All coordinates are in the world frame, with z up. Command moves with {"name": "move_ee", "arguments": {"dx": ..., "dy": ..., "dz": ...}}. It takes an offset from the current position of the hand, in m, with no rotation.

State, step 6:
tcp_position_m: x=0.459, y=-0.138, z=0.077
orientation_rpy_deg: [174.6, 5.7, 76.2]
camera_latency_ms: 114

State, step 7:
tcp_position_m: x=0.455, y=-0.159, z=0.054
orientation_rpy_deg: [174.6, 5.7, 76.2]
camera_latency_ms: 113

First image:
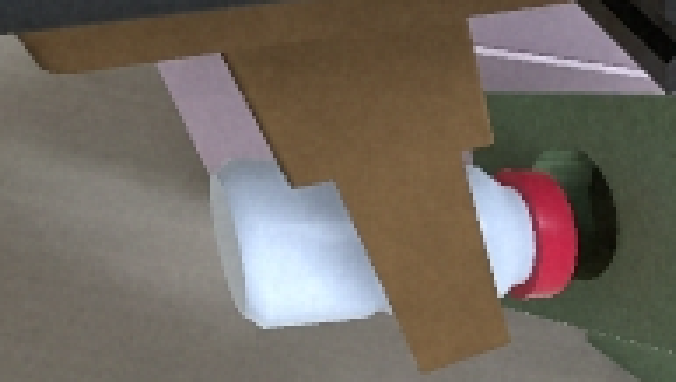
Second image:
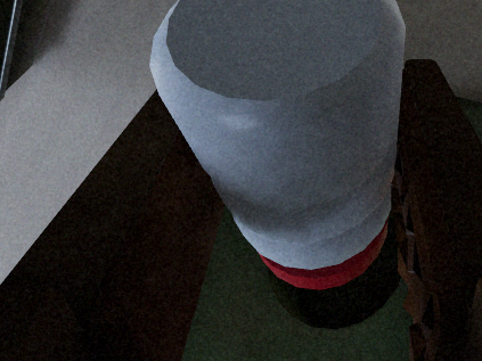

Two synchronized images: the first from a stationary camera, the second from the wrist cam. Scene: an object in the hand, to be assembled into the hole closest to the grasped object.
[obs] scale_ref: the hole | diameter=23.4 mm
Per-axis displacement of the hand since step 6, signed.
x=-0.004, y=-0.021, z=-0.023
